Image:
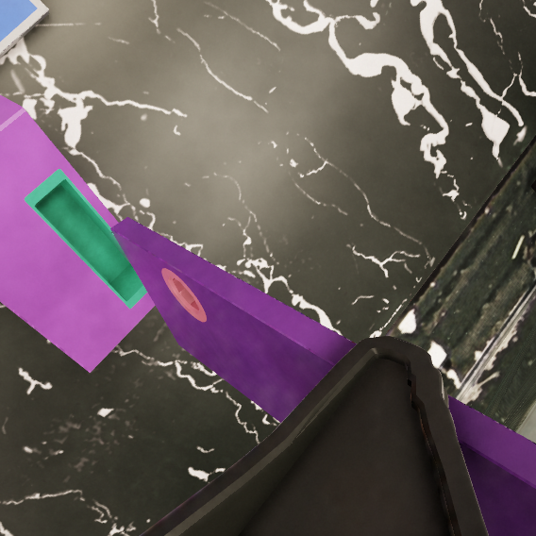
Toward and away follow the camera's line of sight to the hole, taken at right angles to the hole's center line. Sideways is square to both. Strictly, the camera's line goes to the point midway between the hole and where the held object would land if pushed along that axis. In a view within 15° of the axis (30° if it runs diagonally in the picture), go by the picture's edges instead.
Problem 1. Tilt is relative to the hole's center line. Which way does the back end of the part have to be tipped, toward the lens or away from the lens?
Away from the lens
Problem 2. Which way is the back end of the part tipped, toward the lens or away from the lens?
Toward the lens
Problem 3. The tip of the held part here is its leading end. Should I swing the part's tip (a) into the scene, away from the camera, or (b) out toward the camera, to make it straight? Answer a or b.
b
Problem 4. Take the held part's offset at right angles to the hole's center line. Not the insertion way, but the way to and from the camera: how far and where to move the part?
1.8 mm farther from the camera
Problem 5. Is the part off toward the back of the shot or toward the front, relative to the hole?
Toward the front
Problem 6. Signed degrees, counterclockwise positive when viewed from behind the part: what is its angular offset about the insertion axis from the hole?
-10
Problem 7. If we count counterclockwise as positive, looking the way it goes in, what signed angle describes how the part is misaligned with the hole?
-10°
